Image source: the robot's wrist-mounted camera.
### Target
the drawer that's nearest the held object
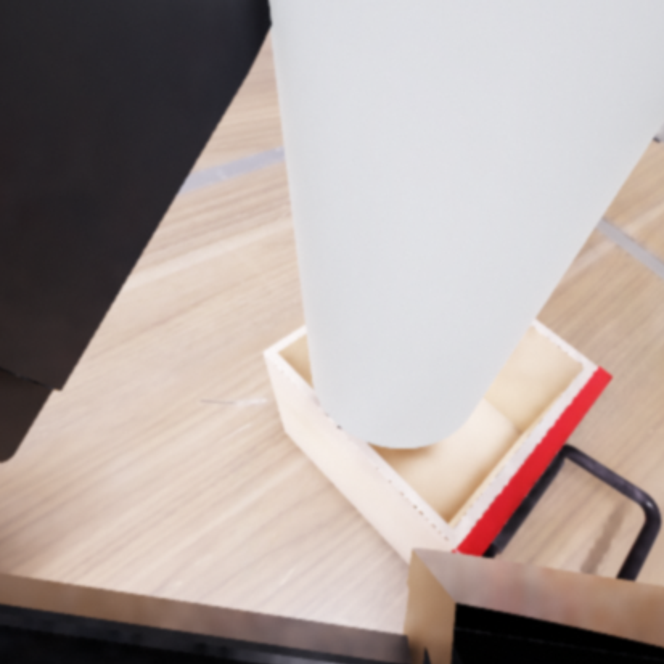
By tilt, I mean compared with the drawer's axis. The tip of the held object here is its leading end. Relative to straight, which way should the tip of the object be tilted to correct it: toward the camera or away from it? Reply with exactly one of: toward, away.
away

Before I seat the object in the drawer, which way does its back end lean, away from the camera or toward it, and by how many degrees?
Away from the camera, by 6 degrees.

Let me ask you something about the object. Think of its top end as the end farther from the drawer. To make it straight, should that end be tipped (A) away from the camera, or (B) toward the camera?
B

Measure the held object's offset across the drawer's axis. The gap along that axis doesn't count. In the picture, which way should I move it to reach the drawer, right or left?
right

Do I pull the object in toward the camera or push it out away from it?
Push it out away from the camera, 16.0 mm.

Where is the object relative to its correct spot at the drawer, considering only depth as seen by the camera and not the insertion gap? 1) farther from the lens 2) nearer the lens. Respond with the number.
2
